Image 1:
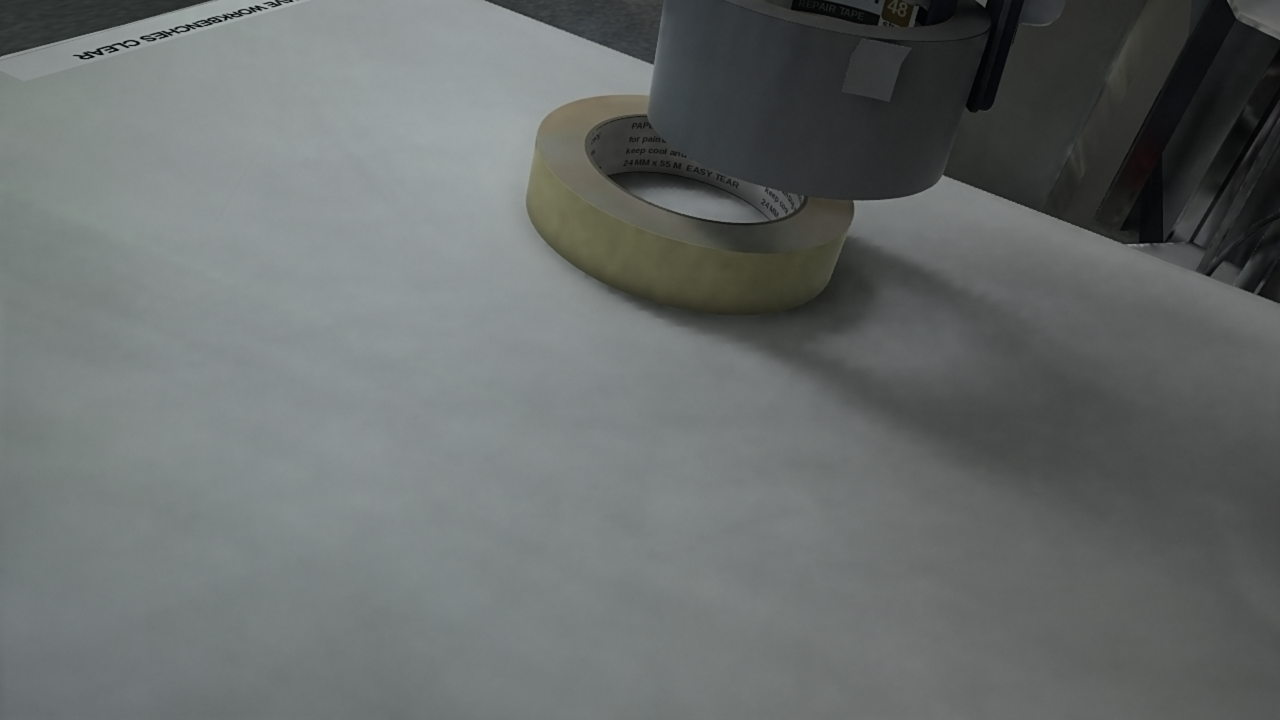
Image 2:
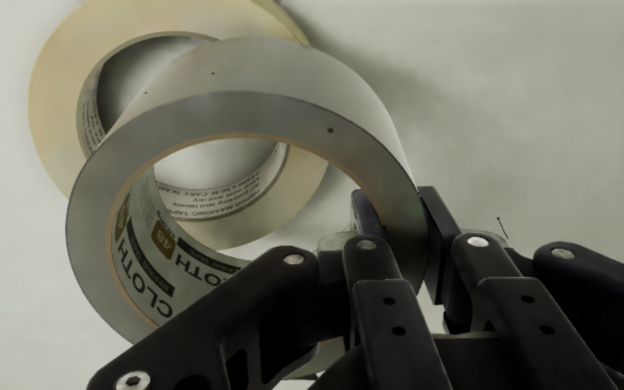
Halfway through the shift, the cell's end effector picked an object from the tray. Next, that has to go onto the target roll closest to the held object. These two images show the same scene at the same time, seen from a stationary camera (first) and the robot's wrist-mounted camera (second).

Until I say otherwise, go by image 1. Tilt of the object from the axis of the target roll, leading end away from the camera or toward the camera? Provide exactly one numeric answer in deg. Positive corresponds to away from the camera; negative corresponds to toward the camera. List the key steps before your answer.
If it were straight, the object would be seen about 69° from end-on
It's seen about 70° from end-on
Its tail end leans 70 - 69 = 1° away from the camera, so its leading end points toward the camera
Answer: -1

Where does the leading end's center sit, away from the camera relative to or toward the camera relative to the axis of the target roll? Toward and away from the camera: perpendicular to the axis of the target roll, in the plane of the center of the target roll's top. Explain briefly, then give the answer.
Image 1: leading end at (795, 132), target roll at (697, 165)
Image 2: leading end at (261, 177), target roll at (186, 136)
Let g be the gap along the axis, d the offset away from image 1's camera, and s the offset to the right in image 1
s ≈ 29.1 mm
In image 1 it looks 19.2 mm out along the axis: 0.91 g + 0.41 d - 0.02 s = 19.2
In image 2 it looks 7.5 mm out along the axis: 0.46 g - 0.86 d - 0.22 s = 7.5
Solving: g = 23.4 mm, d = -3.7 mm
Answer: Toward

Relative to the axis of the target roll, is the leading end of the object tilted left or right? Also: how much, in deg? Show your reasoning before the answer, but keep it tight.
Leading end at (795, 132)
30 mm back along its center line: (816, 45)
If it were straight, that would be at (823, 47)
The difference has a component of 7.1 px left
At about 3.11 px/mm, that's 7.1 / 3.11 = 2.3 mm
Its tail end leans asin(2.3 / 30) = 4° that way, so its leading end points right
Answer: 4° right
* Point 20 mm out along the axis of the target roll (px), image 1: (711, 113)
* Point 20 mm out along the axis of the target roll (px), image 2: (180, 161)
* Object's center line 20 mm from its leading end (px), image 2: (257, 207)
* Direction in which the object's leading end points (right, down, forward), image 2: [-0.02, -0.52, 0.86]
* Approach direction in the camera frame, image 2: [-0.09, -0.54, 0.84]
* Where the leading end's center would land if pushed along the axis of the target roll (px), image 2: (261, 148)
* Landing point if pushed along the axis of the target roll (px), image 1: (775, 192)
